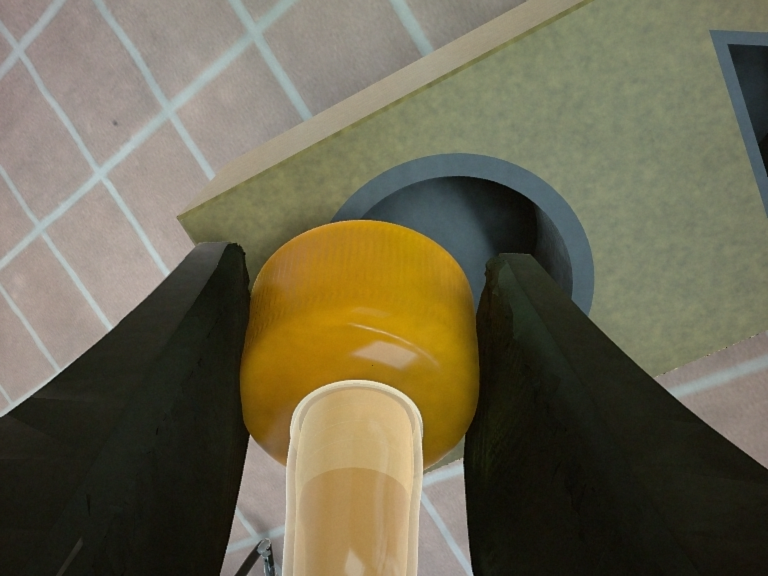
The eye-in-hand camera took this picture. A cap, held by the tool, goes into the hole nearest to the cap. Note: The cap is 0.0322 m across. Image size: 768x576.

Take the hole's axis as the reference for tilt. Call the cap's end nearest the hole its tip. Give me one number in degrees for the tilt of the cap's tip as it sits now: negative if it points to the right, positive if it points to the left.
-2°
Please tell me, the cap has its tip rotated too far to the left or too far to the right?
Too far to the right.
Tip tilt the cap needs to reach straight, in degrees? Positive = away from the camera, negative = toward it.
+12°
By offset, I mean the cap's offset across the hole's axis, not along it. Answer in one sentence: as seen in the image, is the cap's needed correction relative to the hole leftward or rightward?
Its needed correction is rightward.
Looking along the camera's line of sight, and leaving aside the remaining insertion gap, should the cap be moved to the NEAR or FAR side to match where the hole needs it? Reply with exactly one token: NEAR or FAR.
FAR
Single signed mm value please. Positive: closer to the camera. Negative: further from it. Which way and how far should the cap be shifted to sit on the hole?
-1.3
